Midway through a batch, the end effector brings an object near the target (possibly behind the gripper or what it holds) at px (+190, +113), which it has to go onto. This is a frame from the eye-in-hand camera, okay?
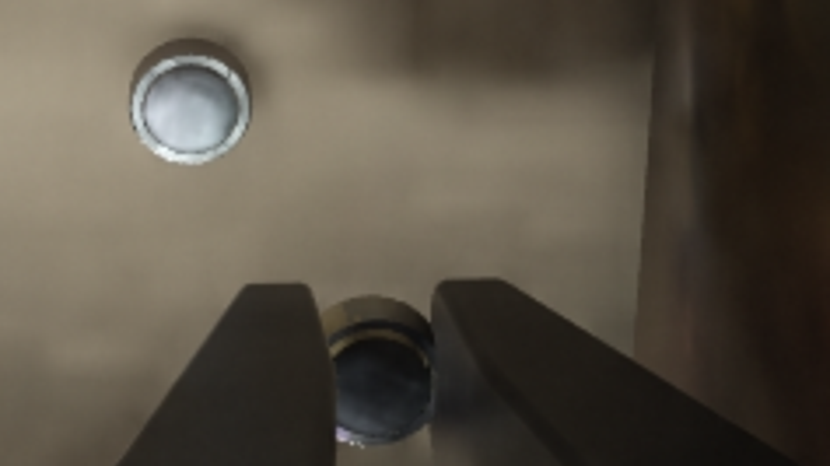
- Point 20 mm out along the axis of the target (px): (192, 250)
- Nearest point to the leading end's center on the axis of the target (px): (192, 253)
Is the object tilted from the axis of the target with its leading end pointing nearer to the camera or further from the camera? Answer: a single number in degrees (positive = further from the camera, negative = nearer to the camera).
4
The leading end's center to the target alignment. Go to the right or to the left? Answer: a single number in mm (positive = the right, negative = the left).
-10
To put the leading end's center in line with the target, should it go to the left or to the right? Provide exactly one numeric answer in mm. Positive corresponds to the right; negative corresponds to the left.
-10
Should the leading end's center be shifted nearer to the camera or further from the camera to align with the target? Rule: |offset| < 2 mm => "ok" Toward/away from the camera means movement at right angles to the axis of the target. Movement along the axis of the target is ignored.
Nearer
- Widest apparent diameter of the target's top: 123 px
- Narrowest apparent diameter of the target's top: 112 px
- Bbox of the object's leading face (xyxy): [295, 292, 441, 424]
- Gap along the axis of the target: 20 mm
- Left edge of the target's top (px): (129, 119)
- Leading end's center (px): (368, 359)
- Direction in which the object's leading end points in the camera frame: [0.01, -0.26, 0.97]
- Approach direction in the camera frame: [0.03, -0.33, 0.95]
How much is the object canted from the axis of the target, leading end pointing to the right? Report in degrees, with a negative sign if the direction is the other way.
-2
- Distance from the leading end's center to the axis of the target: 13 mm
